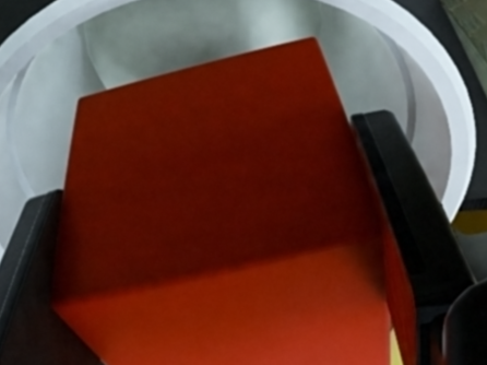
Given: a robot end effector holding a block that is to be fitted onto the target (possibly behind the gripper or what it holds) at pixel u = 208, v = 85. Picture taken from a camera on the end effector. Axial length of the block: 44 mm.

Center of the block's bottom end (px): [223, 151]
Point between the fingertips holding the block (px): [218, 201]
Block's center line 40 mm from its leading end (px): [245, 330]
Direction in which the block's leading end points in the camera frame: [-0.08, -0.72, 0.69]
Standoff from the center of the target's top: 29 mm
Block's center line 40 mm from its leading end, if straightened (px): [242, 327]
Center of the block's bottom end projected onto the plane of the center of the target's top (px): [214, 70]

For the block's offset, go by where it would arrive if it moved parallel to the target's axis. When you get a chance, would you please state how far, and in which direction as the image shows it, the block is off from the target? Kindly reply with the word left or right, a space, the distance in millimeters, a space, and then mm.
right 2 mm

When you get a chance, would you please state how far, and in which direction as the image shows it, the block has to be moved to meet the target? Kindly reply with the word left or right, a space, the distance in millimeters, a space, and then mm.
left 2 mm

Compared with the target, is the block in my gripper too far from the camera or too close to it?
It's too close to the camera.

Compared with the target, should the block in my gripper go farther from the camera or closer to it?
It should go farther from the camera.

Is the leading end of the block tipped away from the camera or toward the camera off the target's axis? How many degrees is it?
Toward, 1°

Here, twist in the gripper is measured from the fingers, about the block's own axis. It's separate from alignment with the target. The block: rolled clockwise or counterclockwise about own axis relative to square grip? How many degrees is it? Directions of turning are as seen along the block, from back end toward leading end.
Clockwise, 1°
